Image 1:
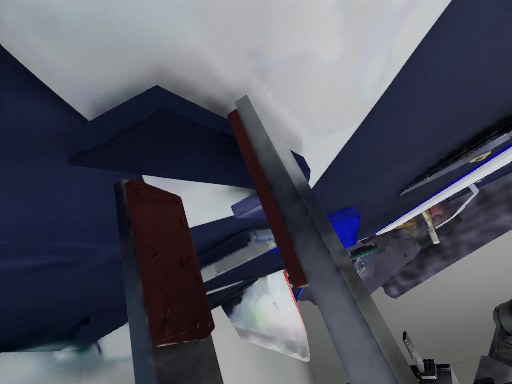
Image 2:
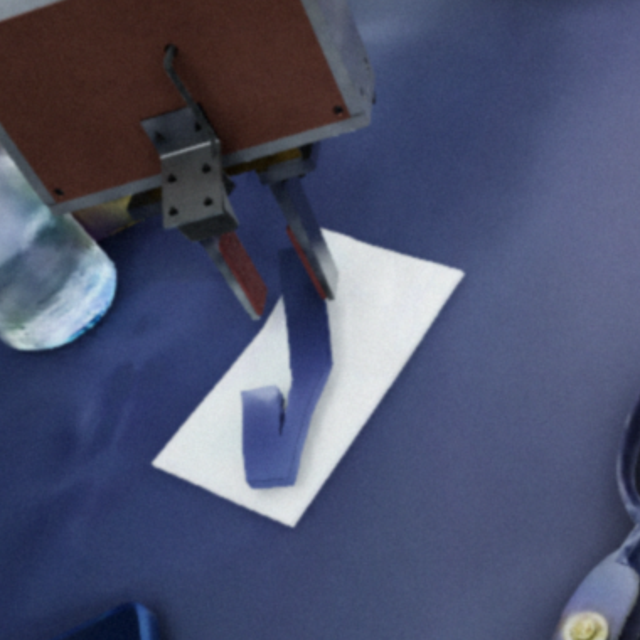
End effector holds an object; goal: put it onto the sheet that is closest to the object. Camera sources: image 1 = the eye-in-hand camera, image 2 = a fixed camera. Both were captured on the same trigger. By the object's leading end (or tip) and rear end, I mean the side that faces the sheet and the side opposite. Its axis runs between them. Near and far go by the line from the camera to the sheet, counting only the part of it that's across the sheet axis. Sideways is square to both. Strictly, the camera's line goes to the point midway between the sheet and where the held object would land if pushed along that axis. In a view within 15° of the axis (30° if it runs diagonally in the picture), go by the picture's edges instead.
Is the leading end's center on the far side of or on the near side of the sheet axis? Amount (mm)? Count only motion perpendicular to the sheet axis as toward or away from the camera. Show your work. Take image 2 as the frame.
Image 2: leading end at (294, 361), sheet at (307, 359)
Image 1: leading end at (256, 176), sheet at (248, 152)
Let g be the gap along the axis, d the offset away from image 2's camera, and s the offset to the right in image 2
s ≈ -5.9 mm
In image 2 it looks 2.7 mm out along the axis: 0.78 g + 0.63 d = 2.7
In image 1 it looks 10.6 mm out along the axis: 0.9 g - 0.31 d - 0.32 s = 10.6
Solving: g = 7.8 mm, d = -5.4 mm
Final answer: 5.4 mm to the near side
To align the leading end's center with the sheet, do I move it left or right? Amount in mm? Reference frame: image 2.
5.9 mm right
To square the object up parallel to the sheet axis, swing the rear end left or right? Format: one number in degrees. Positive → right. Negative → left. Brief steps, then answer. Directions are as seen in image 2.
Leading end at (294, 361)
10 mm back along its center line: (285, 348)
If it were straight, that would be at (285, 348)
The difference has a component of 0.5 px right
At about 2.1 px/mm, that's 0.5 / 2.1 = 0.2 mm
Its rear end leans asin(0.2 / 10) = 1° that way, so its leading end points left
Final answer: -1
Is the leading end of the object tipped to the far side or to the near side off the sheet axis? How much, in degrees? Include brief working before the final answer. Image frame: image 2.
If it were straight, the object would be seen about 51° from end-on
It's seen about 48° from end-on
Its rear end leans 51 - 48 = 3° to the near side, so its leading end points to the far side
Final answer: 3 degrees to the far side
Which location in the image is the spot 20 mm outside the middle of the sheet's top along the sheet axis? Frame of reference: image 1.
(265, 197)
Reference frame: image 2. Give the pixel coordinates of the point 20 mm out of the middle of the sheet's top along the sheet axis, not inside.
(289, 332)
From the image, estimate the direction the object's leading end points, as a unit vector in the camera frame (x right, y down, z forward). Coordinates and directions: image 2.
[0.28, 0.53, 0.80]
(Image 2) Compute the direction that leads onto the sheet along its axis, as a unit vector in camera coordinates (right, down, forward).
[0.32, 0.55, 0.77]
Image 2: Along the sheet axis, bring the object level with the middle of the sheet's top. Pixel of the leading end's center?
(302, 372)
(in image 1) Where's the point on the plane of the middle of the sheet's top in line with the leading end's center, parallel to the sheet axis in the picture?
(250, 160)
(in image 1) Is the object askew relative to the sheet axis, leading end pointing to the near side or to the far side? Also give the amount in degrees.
1 degree to the near side
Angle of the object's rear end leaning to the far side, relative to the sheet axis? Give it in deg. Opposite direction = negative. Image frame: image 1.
1
